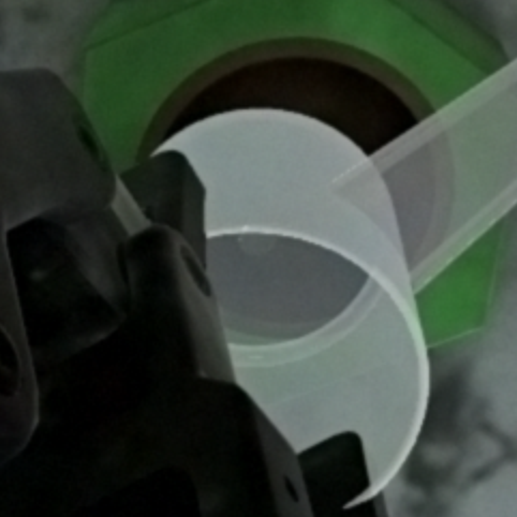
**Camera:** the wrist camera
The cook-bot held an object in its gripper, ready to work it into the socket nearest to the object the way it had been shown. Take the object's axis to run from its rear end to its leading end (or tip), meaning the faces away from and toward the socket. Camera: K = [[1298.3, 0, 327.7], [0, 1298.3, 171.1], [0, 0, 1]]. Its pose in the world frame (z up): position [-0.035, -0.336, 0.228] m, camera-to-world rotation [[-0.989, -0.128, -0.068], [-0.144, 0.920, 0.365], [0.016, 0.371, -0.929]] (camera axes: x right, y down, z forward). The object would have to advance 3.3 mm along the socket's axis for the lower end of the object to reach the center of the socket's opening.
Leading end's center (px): [257, 236]
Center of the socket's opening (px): [293, 195]
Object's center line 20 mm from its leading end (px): [254, 293]
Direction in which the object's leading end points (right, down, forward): [-0.03, -0.37, 0.93]
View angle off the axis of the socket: 23°
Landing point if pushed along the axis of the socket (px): [258, 228]
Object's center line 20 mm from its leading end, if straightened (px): [252, 293]
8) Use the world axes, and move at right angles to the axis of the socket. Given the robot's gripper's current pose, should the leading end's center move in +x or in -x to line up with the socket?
-x
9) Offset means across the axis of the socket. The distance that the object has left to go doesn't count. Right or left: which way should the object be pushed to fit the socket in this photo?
It should be pushed to the right.
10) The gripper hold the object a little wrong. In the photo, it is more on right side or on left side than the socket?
Left side
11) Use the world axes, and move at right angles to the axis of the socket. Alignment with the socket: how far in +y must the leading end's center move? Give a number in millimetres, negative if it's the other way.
-6.5
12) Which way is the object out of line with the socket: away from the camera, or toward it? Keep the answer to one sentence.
It is out of line away from the camera.
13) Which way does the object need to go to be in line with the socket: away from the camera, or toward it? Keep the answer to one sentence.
It needs to go toward the camera.
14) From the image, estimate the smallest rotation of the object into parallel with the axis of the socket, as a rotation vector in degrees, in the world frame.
[0, 1, 0]
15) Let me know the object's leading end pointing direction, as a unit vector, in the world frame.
[0.01, 0.00, -1.00]
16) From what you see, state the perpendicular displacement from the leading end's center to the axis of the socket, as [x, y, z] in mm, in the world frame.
[-4.9, -6.5, 0.0]
